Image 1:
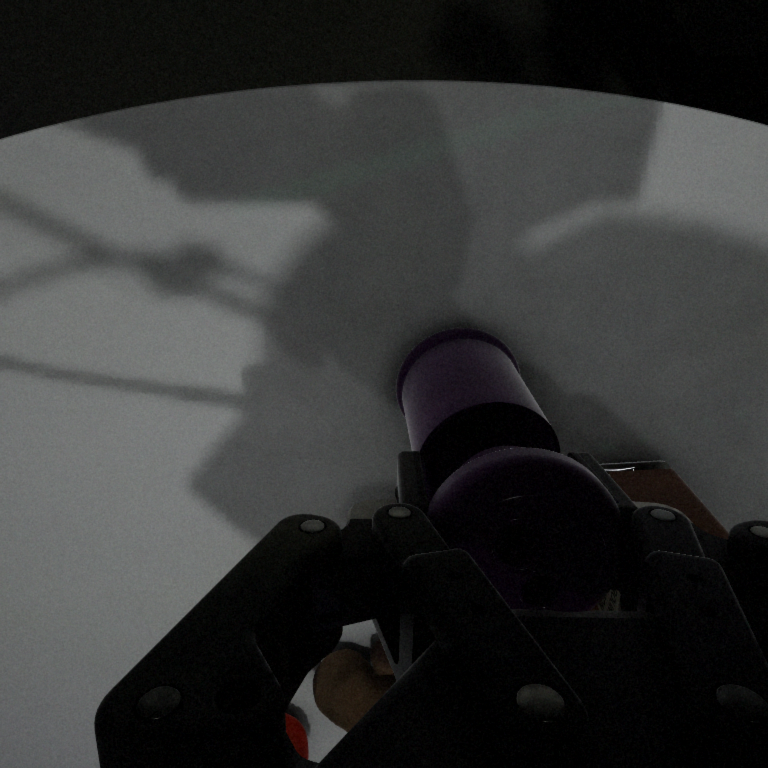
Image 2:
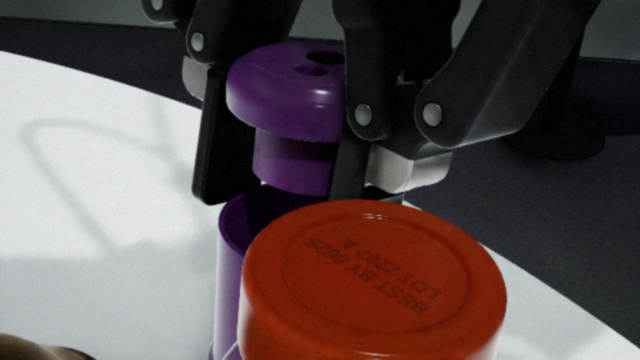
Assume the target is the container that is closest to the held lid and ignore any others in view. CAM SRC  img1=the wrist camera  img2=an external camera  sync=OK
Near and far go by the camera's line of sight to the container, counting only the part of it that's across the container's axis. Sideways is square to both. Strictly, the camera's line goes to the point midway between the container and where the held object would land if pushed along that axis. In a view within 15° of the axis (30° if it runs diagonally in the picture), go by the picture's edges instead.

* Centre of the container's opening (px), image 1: (488, 466)
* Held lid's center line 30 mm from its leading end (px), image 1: (528, 565)
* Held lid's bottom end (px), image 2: (307, 171)
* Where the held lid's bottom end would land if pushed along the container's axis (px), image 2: (302, 221)
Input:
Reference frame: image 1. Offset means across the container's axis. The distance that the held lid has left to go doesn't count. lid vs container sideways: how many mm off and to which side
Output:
1.1 mm, right
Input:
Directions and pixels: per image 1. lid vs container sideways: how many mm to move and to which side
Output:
1.1 mm, left
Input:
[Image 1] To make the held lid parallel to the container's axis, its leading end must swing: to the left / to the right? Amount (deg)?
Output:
Left, 1°
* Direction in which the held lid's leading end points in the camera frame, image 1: [0.02, -0.34, 0.94]
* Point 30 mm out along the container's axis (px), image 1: (515, 535)
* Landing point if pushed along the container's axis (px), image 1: (490, 460)
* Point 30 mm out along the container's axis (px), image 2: (305, 127)
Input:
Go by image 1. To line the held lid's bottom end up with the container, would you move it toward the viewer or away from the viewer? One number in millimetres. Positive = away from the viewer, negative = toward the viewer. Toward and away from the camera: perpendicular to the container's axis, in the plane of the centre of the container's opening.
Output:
1.6
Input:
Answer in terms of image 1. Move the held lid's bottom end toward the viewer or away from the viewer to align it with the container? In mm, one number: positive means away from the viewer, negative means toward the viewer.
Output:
1.6
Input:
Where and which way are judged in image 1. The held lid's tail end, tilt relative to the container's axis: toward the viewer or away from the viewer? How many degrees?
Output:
Toward, 8°
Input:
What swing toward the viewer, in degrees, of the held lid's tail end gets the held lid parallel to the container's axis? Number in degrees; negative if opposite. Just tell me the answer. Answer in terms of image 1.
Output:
-8
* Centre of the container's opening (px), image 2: (297, 223)
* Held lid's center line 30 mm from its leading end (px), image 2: (320, 62)
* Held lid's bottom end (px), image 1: (504, 494)
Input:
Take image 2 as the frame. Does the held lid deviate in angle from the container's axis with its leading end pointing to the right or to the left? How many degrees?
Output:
Left, 1°
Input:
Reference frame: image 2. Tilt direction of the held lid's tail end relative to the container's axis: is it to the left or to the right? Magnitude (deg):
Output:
Right, 1°
